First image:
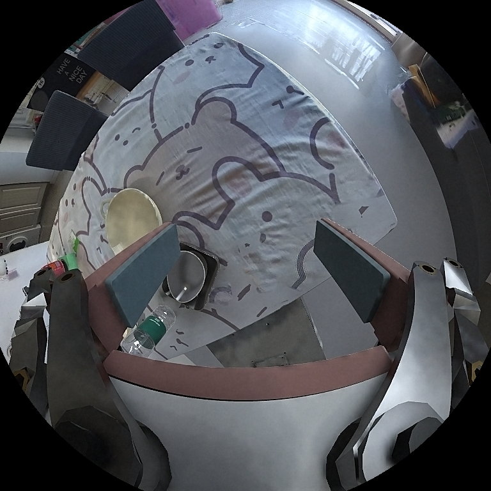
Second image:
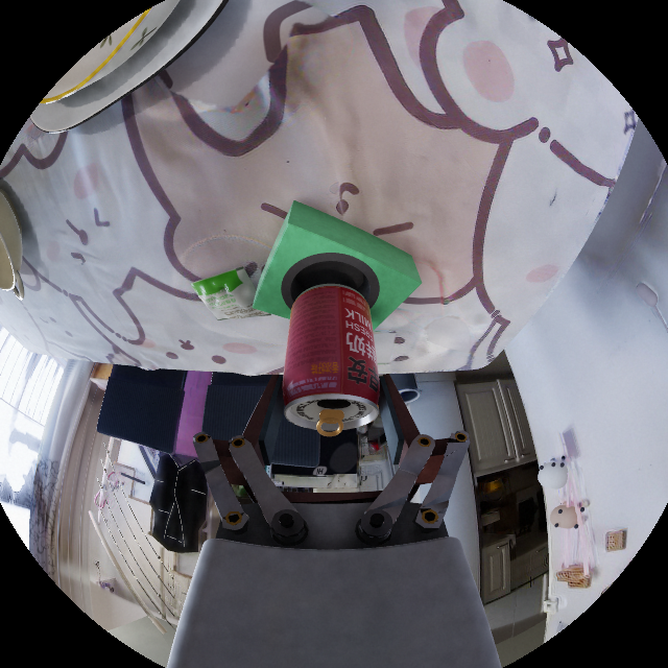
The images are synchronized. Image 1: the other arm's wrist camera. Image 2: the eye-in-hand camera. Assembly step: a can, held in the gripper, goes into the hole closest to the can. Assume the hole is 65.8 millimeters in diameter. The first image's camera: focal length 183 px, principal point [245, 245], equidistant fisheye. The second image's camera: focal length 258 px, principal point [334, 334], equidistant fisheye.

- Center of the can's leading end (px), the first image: [61, 267]
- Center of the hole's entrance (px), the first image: [64, 269]
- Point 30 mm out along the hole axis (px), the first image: [58, 271]
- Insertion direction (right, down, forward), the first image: [0.14, -0.23, 0.96]
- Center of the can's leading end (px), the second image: [330, 312]
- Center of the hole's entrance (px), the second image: [330, 292]
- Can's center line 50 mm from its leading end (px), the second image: [330, 364]
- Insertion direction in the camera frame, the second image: [-0.01, -0.80, 0.60]
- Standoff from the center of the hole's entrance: 12.6 mm
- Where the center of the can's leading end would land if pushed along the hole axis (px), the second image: [330, 301]
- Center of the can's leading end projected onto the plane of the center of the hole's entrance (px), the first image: [63, 266]
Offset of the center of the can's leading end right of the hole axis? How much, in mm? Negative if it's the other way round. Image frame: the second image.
0.0
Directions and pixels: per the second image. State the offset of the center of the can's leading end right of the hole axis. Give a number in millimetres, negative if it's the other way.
0.0
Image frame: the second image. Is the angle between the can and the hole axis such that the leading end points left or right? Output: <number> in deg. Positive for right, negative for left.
0
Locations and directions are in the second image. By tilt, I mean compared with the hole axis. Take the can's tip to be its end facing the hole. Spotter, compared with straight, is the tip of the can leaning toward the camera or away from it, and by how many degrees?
Away from the camera, 2°
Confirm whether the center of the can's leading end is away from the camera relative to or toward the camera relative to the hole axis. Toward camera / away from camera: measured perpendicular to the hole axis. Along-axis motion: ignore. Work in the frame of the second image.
Away
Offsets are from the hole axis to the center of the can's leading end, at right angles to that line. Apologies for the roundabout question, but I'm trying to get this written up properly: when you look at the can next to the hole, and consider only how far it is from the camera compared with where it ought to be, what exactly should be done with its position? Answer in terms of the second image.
Move it closer to the camera
